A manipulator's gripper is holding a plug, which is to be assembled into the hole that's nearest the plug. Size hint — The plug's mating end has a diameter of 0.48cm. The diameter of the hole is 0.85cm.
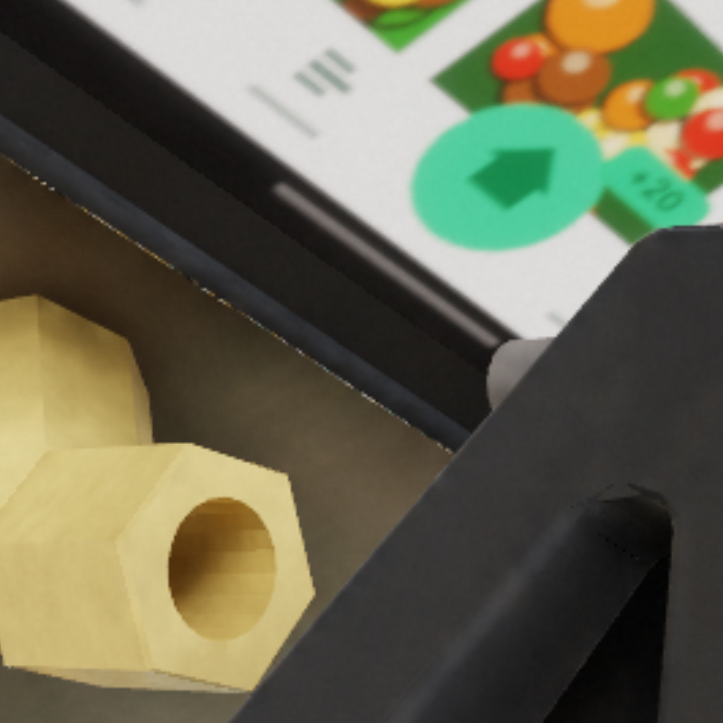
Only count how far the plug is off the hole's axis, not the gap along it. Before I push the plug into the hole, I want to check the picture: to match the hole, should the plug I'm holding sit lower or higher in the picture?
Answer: lower
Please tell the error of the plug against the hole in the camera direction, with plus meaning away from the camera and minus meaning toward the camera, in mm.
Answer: -2.5 mm
